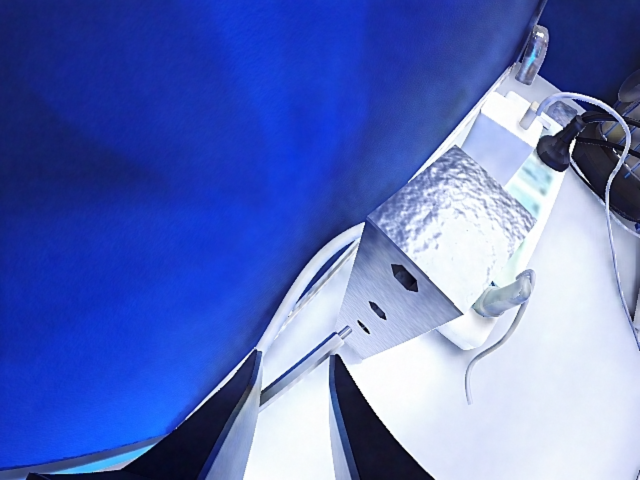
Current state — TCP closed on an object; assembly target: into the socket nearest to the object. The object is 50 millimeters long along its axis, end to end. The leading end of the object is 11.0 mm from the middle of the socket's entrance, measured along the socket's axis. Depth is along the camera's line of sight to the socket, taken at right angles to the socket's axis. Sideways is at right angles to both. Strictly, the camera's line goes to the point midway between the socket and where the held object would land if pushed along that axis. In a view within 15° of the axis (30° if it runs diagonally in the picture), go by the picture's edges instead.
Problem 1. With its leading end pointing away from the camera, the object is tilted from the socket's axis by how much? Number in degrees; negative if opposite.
1

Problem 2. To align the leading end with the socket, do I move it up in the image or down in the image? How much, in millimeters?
2 mm down

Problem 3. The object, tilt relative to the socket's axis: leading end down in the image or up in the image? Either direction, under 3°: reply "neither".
neither

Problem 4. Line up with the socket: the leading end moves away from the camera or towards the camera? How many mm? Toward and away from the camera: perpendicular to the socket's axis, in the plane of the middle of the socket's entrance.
2 mm towards

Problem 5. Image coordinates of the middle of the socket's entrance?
(377, 310)

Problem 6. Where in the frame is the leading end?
(350, 328)

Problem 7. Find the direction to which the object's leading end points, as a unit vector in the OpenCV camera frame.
[0.76, -0.59, 0.29]

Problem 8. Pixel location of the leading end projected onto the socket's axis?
(354, 331)

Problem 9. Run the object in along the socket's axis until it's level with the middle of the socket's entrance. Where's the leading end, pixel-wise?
(372, 307)
